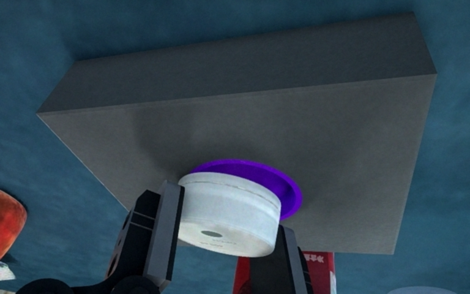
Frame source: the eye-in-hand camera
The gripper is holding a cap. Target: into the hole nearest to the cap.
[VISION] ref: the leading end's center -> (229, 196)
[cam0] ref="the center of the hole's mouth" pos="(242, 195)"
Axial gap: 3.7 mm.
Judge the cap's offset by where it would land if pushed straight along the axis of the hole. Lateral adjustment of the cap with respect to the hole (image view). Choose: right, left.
Right

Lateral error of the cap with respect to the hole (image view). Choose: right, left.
Left

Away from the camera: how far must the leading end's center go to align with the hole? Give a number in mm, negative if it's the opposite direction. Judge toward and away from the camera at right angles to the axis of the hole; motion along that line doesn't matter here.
4.1

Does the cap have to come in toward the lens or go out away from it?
out

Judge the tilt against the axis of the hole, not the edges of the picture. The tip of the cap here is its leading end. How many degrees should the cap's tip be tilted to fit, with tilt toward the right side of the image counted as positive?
-3°

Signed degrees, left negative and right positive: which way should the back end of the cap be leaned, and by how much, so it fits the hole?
+3°

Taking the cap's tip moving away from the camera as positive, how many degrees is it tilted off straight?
-10°

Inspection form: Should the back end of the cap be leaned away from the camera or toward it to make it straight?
The back end should be leaned 10° toward the camera.
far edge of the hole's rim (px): (237, 219)
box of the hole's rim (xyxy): [190, 163, 296, 221]
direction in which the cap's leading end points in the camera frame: [0.21, -0.85, 0.49]
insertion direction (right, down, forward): [0.15, -0.76, 0.63]
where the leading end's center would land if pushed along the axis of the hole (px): (230, 188)
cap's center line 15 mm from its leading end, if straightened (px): (222, 232)
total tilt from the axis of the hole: 10 deg
